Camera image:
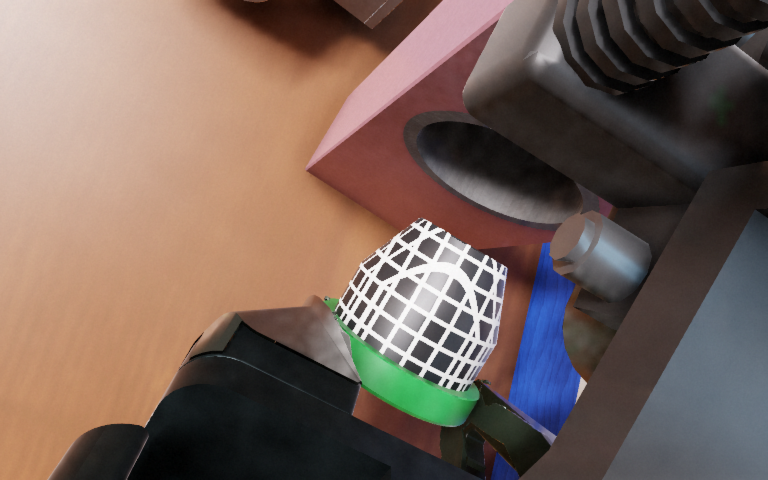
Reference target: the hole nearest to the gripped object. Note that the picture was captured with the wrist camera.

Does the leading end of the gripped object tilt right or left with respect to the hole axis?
right
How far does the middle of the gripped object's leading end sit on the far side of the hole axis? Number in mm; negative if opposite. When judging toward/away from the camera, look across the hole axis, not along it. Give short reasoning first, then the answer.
Leading end at [463, 242], hole at [495, 176]
Gap along the axis ≈ 18.2 mm
Pushed straight in, it lands at [494, 180]
Its miss has a component of 4.1 px to the far side
Scale that way ≈ 1.62 px/mm
Offset = 4.1 / 1.62 = 2.5 mm
Answer: 2.5
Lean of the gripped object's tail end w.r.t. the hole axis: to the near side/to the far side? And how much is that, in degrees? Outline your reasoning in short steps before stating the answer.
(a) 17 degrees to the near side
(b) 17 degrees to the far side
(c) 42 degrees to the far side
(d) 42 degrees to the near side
If it were straight, the gripped object would be seen about 73° from end-on
It's seen about 90° from end-on
Its tail end leans 90 - 73 = 17° to the far side, so its leading end points to the near side
Answer: b
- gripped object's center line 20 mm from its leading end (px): [422, 311]
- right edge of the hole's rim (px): [578, 215]
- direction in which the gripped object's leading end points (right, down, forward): [0.51, -0.86, -0.06]
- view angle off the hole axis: 66 degrees
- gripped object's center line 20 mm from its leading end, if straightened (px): [427, 313]
